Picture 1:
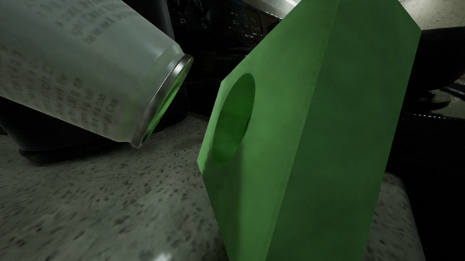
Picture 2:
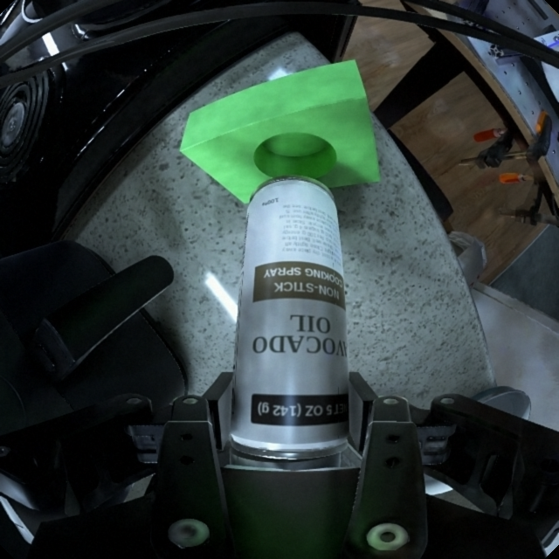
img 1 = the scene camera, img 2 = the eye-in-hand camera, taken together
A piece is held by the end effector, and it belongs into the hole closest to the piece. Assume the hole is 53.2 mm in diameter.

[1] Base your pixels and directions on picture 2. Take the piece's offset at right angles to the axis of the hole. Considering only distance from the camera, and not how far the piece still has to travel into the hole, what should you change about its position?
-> Move it closer to the camera
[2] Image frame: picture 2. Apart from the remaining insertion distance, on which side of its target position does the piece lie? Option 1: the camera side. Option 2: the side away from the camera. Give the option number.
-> 2
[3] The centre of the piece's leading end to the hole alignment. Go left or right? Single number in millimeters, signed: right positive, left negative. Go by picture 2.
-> 2
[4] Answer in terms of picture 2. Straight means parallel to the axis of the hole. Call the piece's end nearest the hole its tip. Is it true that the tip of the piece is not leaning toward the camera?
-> Yes
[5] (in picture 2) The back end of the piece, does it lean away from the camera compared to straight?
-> No
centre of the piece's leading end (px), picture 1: [167, 102]
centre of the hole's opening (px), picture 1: [228, 119]
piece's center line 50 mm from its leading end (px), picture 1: [32, 25]
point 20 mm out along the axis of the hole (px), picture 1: [193, 107]
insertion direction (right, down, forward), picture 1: [0.90, 0.28, 0.34]
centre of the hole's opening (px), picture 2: [295, 159]
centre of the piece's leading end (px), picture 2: [292, 205]
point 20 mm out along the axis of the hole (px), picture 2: [295, 185]
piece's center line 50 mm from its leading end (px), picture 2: [291, 282]
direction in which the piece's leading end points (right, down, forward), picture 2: [0.02, -0.91, 0.41]
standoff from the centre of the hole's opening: 32 mm
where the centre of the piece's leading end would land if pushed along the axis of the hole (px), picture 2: [291, 162]
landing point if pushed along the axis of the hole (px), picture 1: [226, 122]
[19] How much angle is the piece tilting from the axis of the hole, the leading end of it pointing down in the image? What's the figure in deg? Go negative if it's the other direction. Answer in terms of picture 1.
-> 13
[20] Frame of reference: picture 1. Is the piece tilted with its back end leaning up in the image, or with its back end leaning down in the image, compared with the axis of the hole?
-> up
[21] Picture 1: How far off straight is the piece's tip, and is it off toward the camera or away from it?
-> 3°, away from the camera
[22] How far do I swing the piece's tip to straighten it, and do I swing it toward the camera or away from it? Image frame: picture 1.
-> 3°, toward the camera
